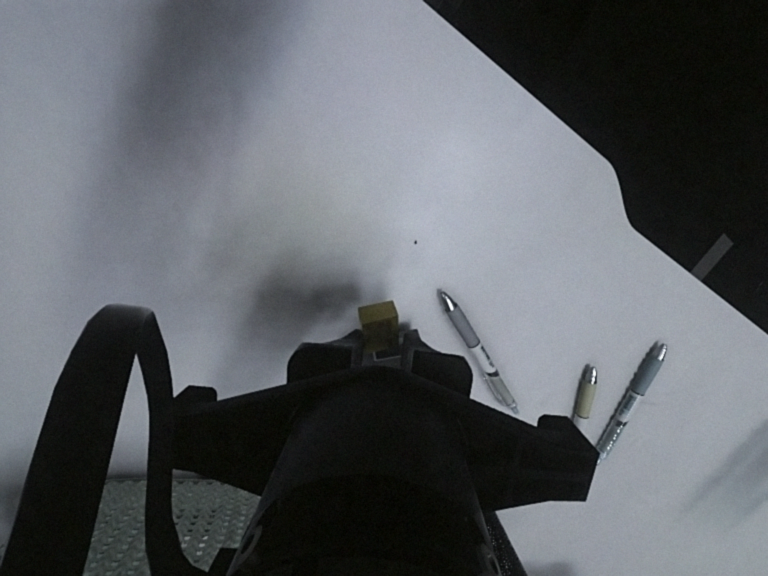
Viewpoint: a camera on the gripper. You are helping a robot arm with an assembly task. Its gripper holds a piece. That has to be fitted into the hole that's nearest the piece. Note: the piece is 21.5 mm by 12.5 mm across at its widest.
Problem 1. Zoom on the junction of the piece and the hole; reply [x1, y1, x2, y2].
[310, 300, 470, 460]
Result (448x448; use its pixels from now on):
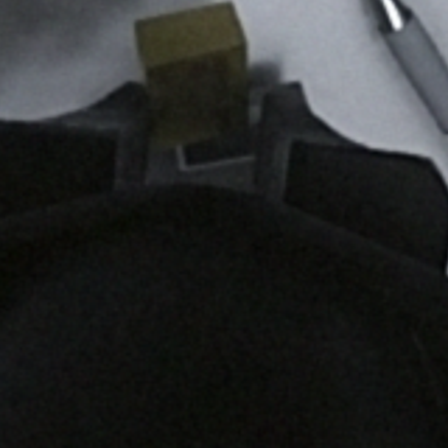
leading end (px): [196, 119]
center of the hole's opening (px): [228, 135]
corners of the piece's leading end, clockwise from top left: [145, 108], [234, 86], [249, 130], [157, 153]
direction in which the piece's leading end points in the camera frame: [0.03, 0.68, 0.73]
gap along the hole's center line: 18 mm
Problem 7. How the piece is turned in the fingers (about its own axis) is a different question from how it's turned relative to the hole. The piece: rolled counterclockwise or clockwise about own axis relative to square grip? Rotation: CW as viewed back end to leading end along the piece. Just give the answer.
counterclockwise
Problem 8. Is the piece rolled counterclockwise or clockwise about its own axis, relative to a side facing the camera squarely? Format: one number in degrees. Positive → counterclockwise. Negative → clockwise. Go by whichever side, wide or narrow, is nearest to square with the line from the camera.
11
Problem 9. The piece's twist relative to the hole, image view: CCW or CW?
CCW
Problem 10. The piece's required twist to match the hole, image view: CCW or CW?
CW
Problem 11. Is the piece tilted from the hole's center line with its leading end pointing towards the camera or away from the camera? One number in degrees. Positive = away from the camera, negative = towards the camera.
9
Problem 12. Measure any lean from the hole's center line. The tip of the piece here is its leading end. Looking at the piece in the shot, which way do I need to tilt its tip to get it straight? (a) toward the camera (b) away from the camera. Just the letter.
a
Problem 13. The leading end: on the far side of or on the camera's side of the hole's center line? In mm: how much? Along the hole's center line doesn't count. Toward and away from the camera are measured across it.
10 mm to the camera's side
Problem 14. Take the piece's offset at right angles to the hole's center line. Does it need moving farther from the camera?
Yes.
